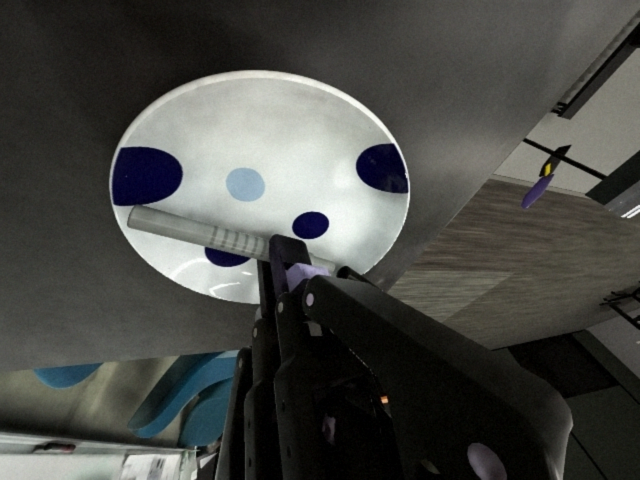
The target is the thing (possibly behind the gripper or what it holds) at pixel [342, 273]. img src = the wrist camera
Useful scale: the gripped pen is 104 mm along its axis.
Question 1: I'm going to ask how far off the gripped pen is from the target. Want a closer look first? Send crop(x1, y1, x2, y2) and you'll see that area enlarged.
crop(290, 220, 390, 320)
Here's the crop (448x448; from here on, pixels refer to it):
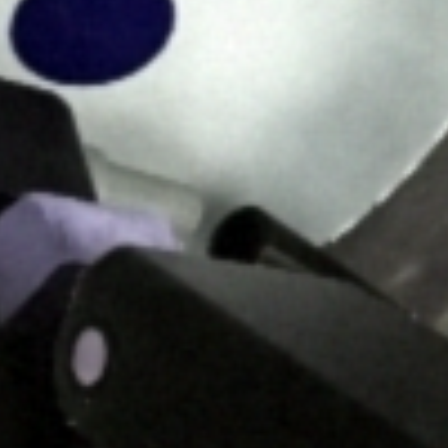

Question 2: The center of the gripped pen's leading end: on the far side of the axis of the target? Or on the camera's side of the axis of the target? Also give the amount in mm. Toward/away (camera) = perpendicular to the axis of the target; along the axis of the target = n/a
5.8 mm to the far side

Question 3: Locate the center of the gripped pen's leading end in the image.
[183, 211]

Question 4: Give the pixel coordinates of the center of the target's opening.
[236, 240]

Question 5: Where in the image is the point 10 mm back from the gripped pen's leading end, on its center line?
[130, 198]

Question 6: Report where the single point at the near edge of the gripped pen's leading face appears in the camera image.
[199, 221]

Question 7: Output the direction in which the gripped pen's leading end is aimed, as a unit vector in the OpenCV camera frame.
[0.79, 0.27, 0.55]

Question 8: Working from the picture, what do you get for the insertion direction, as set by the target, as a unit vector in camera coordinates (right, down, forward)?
[0.71, 0.52, 0.47]

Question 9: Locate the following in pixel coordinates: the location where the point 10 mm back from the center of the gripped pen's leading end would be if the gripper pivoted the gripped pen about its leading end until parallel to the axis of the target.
[136, 180]

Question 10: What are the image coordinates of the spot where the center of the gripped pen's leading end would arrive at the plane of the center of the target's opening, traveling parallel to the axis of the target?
[213, 231]

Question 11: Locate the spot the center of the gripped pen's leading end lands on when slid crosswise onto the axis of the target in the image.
[205, 220]
